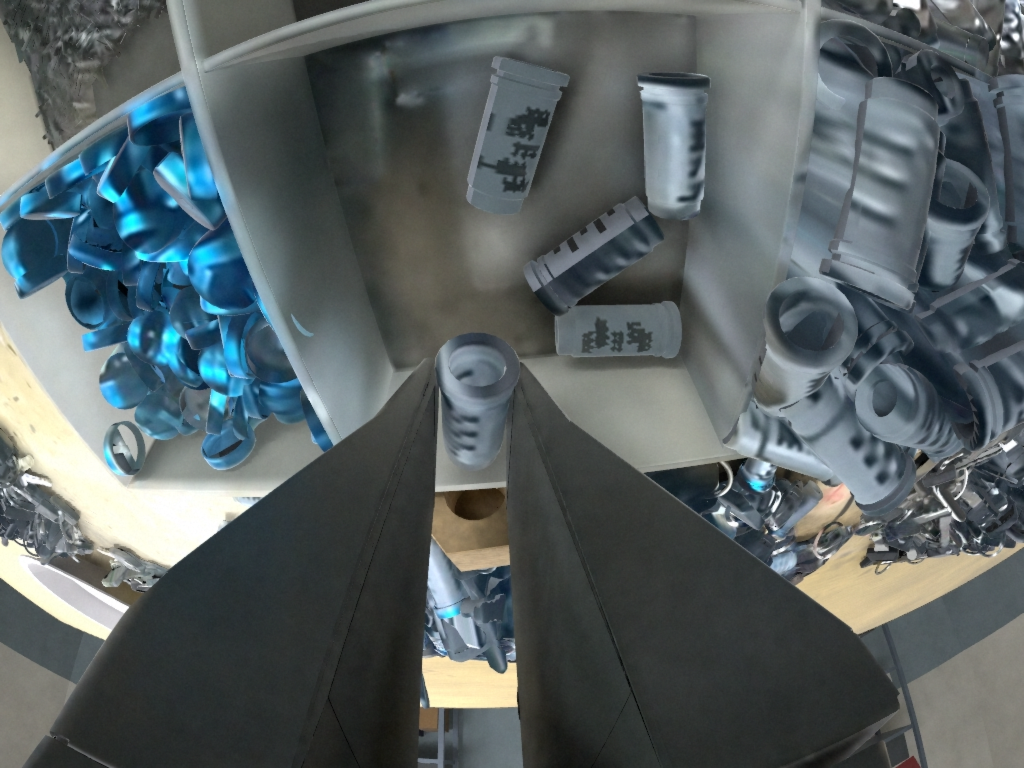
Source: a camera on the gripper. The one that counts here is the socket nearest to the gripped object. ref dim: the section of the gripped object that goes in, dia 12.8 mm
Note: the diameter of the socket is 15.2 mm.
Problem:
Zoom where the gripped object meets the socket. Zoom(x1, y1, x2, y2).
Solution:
zoom(350, 270, 630, 550)
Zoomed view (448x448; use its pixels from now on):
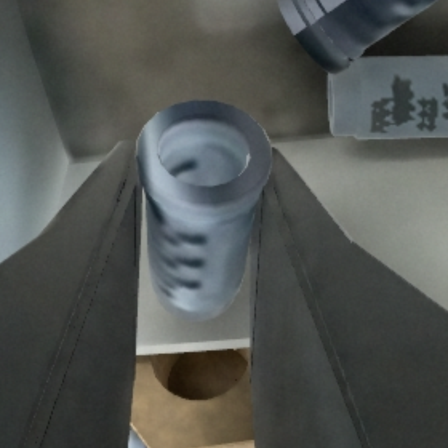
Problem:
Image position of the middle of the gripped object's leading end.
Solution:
(195, 285)
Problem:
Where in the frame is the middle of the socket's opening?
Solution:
(199, 351)
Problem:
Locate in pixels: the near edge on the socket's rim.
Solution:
(213, 398)
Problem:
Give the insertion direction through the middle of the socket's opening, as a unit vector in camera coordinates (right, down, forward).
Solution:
[0.03, 0.53, 0.85]
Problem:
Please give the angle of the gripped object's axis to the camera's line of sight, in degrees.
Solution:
29°
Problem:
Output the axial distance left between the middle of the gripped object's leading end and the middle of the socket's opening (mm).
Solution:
11 mm
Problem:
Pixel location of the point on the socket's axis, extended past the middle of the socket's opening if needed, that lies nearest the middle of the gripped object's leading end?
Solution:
(191, 324)
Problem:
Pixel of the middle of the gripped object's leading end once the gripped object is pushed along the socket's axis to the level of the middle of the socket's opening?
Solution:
(203, 315)
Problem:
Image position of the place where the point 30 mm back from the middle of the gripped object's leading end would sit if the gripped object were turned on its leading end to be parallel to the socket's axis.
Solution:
(165, 167)
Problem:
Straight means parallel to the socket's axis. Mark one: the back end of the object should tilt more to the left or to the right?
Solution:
left
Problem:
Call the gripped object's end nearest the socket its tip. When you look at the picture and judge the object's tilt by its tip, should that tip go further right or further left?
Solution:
The tip should go further right.
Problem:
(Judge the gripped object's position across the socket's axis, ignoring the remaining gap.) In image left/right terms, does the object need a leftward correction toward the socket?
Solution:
Yes
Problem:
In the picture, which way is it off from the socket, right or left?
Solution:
right
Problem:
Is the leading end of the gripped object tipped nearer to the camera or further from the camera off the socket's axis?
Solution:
nearer
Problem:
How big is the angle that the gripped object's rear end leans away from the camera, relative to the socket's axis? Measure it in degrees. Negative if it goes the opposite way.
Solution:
2
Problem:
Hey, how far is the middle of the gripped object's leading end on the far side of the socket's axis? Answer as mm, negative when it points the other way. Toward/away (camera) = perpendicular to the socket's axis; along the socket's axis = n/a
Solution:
5
